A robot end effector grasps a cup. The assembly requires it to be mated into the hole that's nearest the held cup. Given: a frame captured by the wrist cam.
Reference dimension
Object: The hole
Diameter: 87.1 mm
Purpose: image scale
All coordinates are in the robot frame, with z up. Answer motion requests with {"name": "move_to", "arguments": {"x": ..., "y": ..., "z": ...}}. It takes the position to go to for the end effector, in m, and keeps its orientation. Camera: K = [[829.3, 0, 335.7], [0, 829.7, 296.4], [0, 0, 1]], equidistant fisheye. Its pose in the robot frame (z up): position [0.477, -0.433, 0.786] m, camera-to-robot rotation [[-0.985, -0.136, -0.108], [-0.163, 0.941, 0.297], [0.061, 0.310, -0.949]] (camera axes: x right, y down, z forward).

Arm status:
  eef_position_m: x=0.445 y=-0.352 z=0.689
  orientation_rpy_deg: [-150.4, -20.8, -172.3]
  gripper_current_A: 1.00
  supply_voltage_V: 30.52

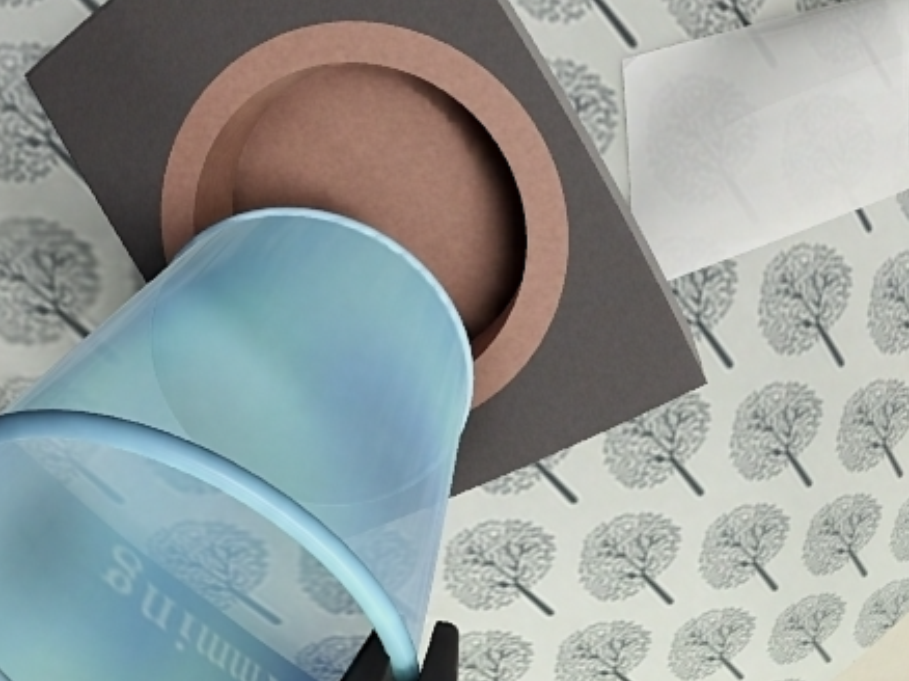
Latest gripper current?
1.00 A
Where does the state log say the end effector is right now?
x=0.445 y=-0.352 z=0.689
